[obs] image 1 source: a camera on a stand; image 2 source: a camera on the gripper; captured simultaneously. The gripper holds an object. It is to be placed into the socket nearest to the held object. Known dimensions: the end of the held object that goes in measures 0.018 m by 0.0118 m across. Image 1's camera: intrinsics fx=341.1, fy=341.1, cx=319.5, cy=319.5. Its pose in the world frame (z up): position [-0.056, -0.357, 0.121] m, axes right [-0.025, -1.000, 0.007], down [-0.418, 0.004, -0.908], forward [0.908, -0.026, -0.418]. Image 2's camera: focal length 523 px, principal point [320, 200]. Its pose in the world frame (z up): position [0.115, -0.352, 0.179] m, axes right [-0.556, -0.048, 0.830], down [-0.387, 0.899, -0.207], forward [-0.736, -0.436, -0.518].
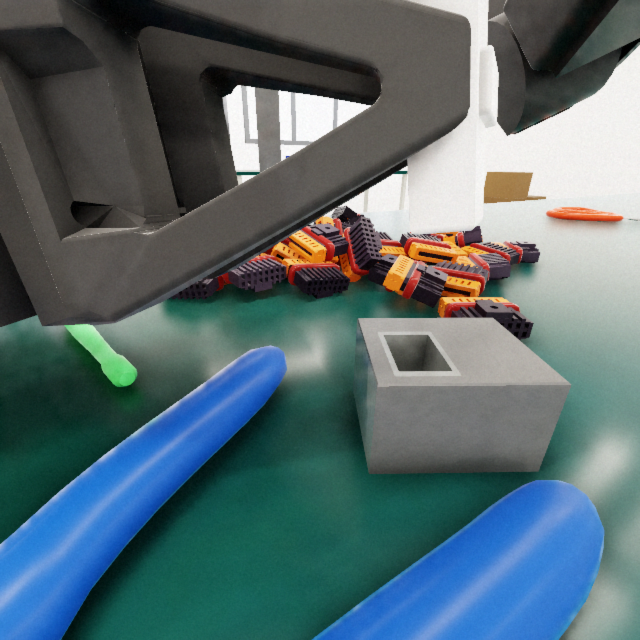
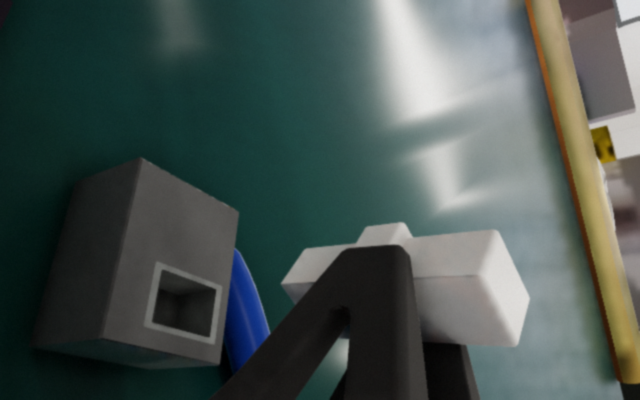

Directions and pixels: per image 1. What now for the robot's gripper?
Tilt the object's rear end 9.2° right and 3.8° closer to the camera, pivoting on its leading end. Turn it 29.7° counterclockwise, as seen from its rear end. Move the object 3.4 mm left and 6.4 mm farther from the camera. Then push it straight in.
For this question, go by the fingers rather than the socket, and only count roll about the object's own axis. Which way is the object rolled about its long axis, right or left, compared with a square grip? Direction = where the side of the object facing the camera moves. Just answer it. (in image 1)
Left
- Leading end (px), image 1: [448, 228]
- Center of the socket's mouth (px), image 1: [414, 351]
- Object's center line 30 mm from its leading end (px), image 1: [447, 61]
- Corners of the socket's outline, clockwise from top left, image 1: [383, 334], [428, 334], [452, 371], [398, 371]
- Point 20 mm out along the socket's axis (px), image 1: [424, 281]
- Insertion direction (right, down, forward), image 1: [-0.01, 0.91, 0.42]
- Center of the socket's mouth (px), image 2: [186, 304]
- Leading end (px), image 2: [310, 293]
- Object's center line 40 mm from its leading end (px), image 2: [467, 289]
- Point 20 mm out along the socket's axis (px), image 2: [244, 295]
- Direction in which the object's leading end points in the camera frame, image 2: [-0.75, 0.14, 0.65]
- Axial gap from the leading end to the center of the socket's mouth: 34.1 mm
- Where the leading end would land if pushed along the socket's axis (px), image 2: [206, 307]
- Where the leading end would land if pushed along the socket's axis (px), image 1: [426, 365]
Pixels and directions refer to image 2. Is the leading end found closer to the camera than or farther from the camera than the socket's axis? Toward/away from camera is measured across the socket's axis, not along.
Farther
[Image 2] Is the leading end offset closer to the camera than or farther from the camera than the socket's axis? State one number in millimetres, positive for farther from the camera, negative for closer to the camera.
7.1
